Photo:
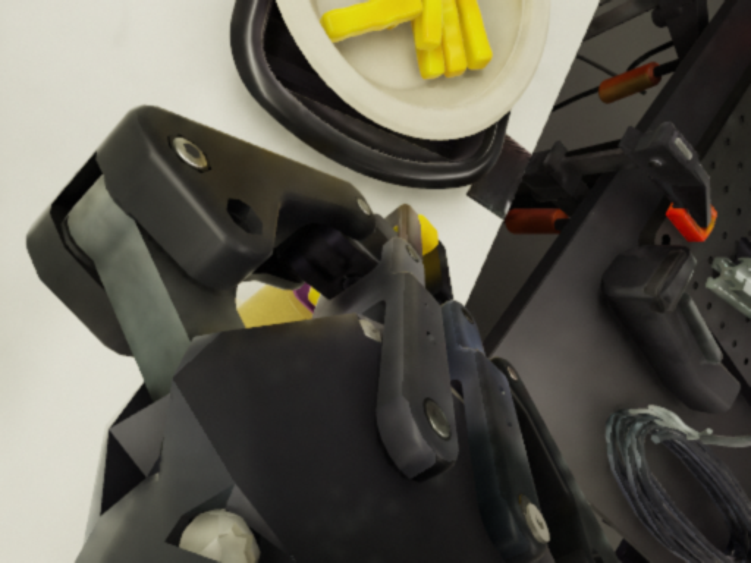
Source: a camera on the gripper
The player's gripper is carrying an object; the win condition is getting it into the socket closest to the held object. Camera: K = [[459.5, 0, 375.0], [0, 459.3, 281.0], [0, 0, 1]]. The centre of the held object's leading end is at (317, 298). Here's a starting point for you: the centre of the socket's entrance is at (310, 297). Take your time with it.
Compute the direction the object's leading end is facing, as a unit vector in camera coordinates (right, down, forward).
[-0.75, 0.44, 0.50]
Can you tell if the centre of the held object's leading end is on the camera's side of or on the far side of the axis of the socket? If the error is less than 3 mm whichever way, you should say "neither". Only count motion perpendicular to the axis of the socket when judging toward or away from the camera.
Camera's side
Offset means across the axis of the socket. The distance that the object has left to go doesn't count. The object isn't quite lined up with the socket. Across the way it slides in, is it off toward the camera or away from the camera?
toward
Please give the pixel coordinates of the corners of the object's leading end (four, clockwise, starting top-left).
(310, 280), (330, 297), (324, 317), (304, 300)
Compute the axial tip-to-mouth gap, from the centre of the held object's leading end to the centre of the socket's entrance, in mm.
5
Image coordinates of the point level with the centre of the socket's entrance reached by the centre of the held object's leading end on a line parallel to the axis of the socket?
(308, 305)
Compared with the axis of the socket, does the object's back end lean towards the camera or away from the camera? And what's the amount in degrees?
12° towards
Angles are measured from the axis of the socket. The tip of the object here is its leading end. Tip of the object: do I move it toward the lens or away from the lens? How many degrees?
Toward the lens, 12°
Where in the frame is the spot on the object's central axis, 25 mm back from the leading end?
(366, 269)
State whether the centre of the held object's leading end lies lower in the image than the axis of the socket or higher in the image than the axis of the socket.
Lower
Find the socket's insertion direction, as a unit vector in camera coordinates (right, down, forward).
[-0.77, 0.56, 0.31]
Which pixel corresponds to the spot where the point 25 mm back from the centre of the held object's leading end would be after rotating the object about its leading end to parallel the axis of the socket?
(367, 261)
